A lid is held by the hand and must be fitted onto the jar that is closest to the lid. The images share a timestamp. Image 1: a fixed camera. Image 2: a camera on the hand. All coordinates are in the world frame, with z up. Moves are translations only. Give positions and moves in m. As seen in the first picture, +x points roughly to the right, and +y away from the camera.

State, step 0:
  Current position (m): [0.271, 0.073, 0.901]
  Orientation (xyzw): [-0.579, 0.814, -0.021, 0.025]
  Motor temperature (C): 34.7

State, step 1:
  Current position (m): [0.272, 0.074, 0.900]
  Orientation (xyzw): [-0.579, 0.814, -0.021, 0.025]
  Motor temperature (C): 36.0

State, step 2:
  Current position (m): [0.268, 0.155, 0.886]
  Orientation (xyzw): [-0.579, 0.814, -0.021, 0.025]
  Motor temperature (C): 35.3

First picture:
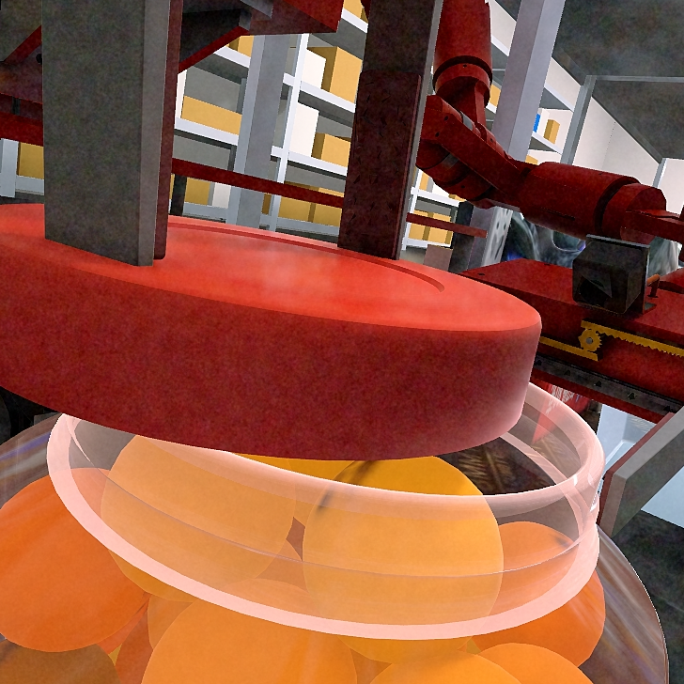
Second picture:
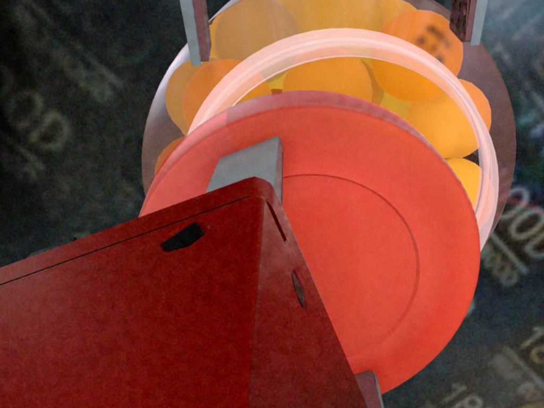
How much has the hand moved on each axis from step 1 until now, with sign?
[-0.004, 0.081, -0.014]
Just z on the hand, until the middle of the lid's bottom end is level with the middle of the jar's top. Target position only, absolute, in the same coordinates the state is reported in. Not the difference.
[0.268, 0.155, 0.882]
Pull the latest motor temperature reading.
35.3 C
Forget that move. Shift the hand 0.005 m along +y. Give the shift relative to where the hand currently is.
[0.000, 0.005, 0.000]
